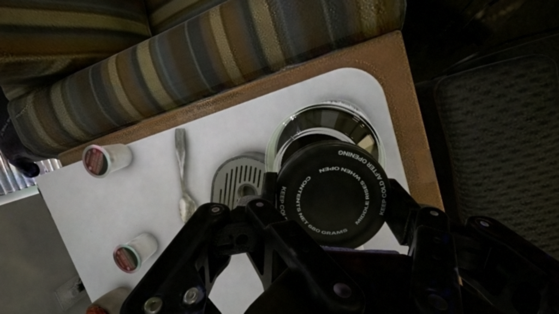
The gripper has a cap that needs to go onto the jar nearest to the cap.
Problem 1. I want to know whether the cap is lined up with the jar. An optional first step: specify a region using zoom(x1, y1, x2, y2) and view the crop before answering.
zoom(250, 80, 450, 280)
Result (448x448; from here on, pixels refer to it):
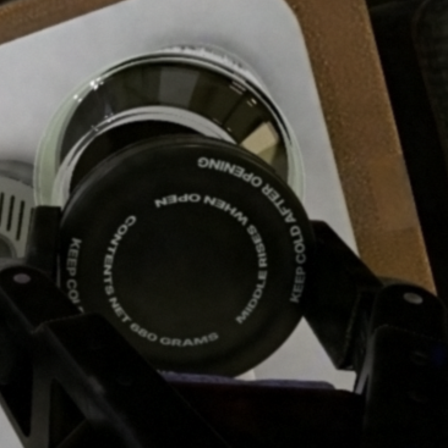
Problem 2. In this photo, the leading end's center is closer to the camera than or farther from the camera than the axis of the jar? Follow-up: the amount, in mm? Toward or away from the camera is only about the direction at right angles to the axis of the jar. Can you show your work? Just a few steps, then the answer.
Leading end at (178, 258), jar at (151, 216)
Gap along the axis ≈ 13.8 mm
Pushed straight on, it lands at (181, 241)
Its miss has a component of 15.9 px farther from the camera
Scale that way ≈ 3.3 px/mm
Offset = 15.9 / 3.3 = 4.8 mm
Answer: farther, 4.8 mm
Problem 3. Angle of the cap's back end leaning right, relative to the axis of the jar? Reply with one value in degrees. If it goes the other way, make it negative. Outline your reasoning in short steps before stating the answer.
Leading end at (178, 258)
10 mm back along its center line: (185, 273)
If it were straight, that would be at (175, 272)
The difference has a component of 9.7 px right
At about 4.11 px/mm, that's 9.7 / 4.11 = 2.4 mm
Its back end leans asin(2.4 / 10) = 14° that way, so its leading end points left
Answer: 14
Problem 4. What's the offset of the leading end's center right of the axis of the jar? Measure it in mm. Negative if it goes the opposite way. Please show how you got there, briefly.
Leading end at (178, 258), jar at (151, 216)
Gap along the axis ≈ 13.8 mm
Pushed straight on, it lands at (181, 241)
Its miss has a component of 36.3 px right
Scale that way ≈ 3.54 px/mm
Offset = 36.3 / 3.54 = 10.3 mm
Answer: 10.3
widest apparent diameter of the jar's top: 212 px
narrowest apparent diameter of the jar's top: 198 px
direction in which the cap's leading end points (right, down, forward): [0.00, -0.23, 0.97]
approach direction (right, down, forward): [0.24, -0.22, 0.94]
